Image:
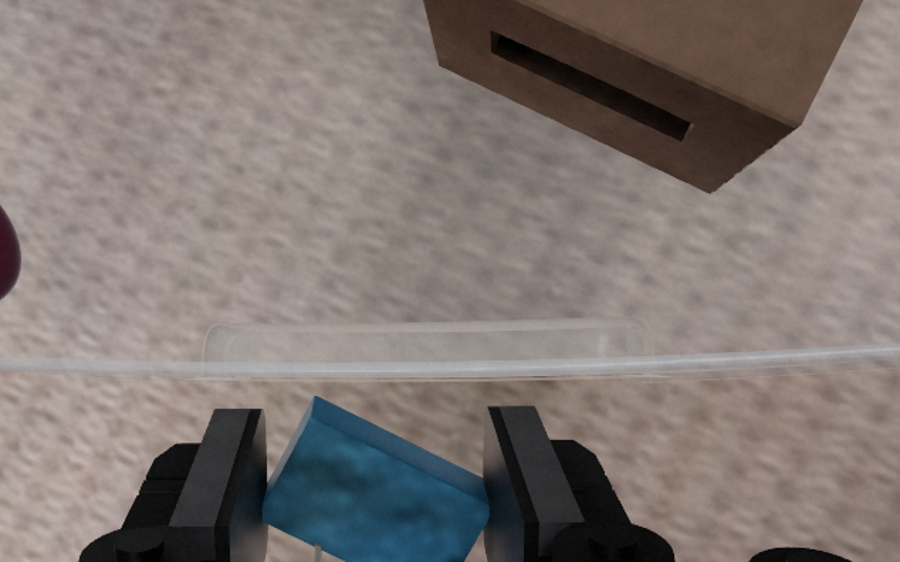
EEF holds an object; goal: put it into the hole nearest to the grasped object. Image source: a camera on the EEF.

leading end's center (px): (403, 449)
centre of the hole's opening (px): (587, 86)
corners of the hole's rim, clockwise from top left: (490, 28), (696, 124), (681, 141), (491, 53)
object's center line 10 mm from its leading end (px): (370, 507)
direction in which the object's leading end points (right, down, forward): [0.46, -0.87, -0.16]
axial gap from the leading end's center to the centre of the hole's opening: 58.2 mm
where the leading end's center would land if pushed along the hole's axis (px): (587, 86)
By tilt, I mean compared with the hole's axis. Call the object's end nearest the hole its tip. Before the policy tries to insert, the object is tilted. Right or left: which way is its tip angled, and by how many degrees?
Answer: Right, 2 degrees
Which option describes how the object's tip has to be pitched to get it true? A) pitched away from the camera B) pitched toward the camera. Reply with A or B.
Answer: A
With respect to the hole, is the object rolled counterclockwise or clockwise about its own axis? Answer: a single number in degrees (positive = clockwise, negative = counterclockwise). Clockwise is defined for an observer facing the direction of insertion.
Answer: 14
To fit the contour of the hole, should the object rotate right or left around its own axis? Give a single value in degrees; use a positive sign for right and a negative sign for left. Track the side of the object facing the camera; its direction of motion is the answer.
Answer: -14
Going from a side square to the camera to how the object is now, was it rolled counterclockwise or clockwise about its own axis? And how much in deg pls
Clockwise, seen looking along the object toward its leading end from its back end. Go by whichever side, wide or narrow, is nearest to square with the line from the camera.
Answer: 12° clockwise
